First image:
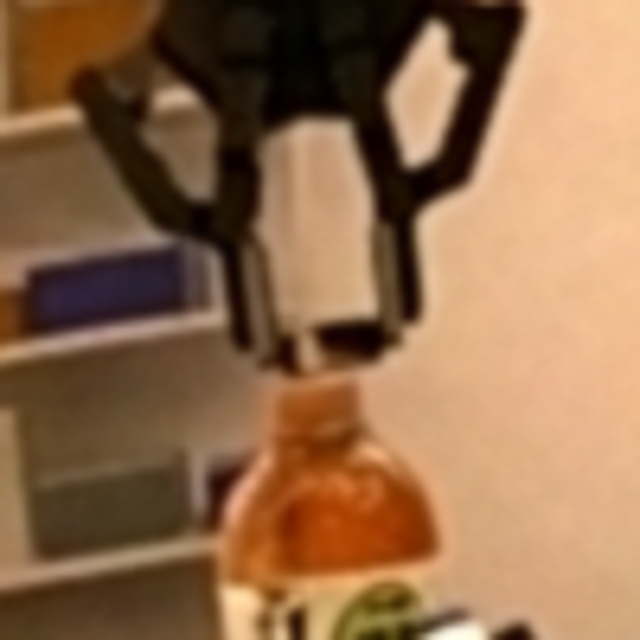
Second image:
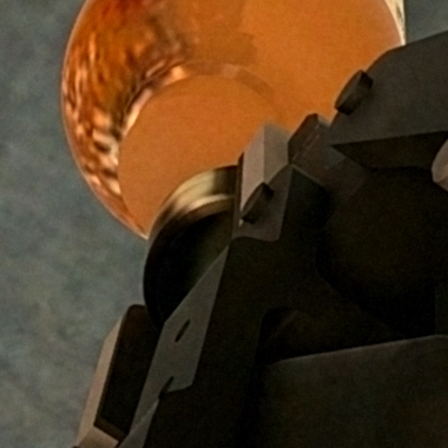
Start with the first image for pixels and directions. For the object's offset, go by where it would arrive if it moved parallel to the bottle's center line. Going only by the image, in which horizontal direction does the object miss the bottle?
Rightward

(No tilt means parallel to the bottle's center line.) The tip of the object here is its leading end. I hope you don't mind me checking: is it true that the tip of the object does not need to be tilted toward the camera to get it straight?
Yes

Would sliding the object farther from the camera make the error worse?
Yes

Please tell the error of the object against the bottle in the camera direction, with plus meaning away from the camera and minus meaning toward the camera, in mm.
+12 mm

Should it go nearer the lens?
Yes

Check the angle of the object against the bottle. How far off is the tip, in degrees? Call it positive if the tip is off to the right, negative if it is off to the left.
+4°

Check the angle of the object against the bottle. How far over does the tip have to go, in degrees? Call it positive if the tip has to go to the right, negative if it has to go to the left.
-4°
